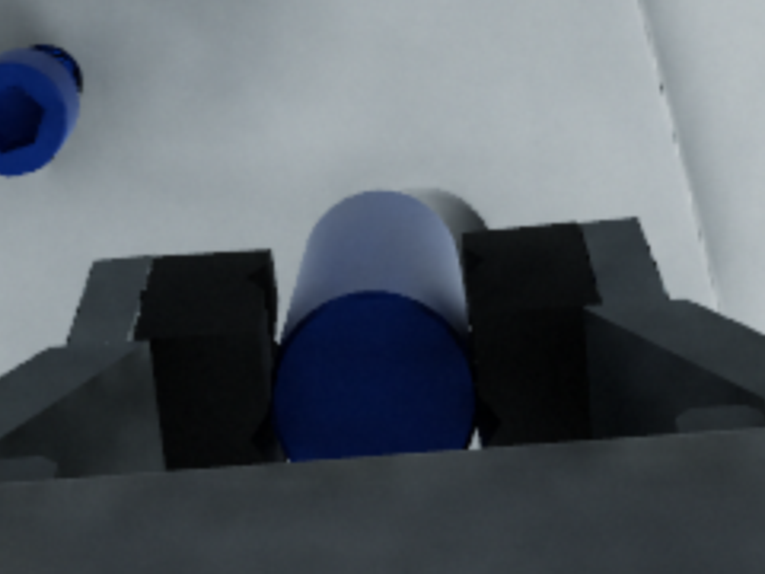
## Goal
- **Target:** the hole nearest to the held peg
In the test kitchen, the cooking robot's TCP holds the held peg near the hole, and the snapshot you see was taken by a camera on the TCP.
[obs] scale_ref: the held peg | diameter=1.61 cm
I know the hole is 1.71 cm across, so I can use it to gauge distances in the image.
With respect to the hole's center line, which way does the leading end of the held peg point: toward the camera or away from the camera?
Away
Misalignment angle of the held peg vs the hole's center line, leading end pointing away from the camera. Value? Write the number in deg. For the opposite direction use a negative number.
7
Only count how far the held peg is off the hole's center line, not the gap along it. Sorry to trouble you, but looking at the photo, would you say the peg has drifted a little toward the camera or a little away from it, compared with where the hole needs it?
toward
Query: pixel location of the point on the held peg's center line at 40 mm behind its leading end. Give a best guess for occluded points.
[375, 368]
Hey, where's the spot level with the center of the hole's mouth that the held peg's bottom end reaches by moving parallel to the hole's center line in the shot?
[380, 192]
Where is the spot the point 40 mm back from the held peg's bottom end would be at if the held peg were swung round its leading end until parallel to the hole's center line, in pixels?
[380, 428]
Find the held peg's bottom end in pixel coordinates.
[380, 267]
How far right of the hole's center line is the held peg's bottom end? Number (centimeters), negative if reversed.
-0.45
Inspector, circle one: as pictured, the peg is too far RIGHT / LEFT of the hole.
Left
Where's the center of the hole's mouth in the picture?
[421, 258]
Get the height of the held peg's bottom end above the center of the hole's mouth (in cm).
2.73 cm
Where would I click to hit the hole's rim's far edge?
[423, 329]
